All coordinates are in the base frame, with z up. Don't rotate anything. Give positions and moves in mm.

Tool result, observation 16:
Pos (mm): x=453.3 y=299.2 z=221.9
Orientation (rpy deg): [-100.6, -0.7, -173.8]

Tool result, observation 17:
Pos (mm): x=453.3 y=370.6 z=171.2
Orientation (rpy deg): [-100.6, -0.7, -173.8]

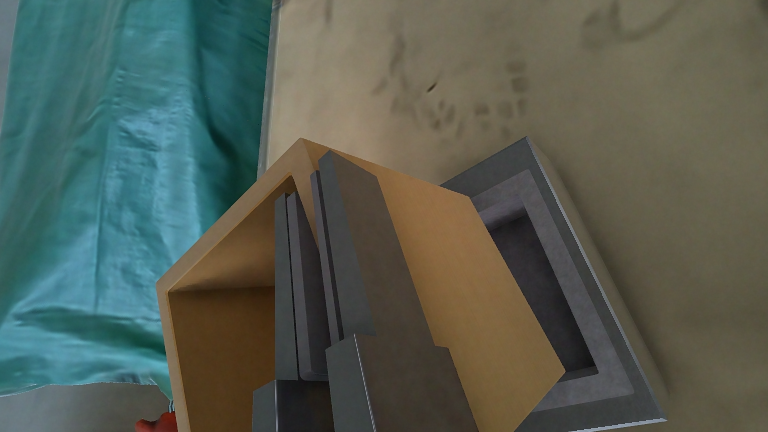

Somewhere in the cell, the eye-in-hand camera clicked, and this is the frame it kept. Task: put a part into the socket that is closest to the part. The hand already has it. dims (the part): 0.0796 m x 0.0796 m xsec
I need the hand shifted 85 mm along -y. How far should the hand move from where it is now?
x=0.0 y=-85.0 z=0.0
